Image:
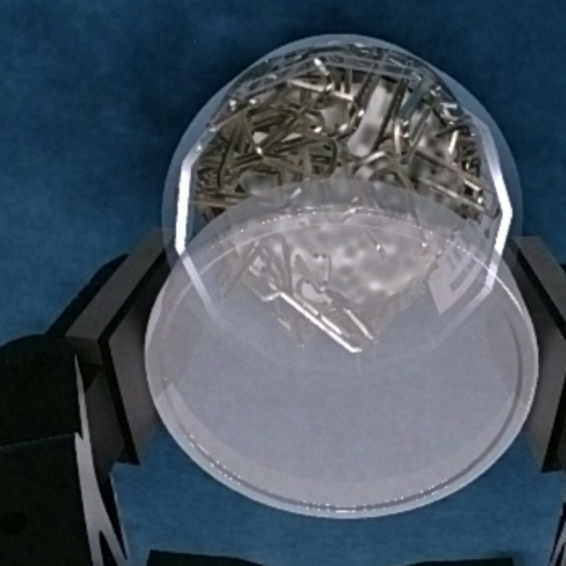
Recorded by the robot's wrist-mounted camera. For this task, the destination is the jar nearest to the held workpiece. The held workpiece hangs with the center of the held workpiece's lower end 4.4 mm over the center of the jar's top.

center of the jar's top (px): [343, 229]
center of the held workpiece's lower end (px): [341, 355]
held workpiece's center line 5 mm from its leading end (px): [340, 375]
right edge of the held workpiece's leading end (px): [525, 347]
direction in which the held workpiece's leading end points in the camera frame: [-0.06, -0.43, 0.90]
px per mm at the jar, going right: 6.8
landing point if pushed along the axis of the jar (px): [340, 341]
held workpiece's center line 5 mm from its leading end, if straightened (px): [342, 373]

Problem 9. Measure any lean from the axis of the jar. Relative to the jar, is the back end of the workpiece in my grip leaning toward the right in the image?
No

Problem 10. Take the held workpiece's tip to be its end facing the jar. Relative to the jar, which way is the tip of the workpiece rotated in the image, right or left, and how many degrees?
Right, 4 degrees

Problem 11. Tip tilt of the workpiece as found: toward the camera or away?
As found, the tip is tilted 4° toward the camera.

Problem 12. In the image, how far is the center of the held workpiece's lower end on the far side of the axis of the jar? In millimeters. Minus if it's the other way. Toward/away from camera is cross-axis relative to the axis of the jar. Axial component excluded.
18.9

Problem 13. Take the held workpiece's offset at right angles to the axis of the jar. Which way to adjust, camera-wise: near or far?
Near.
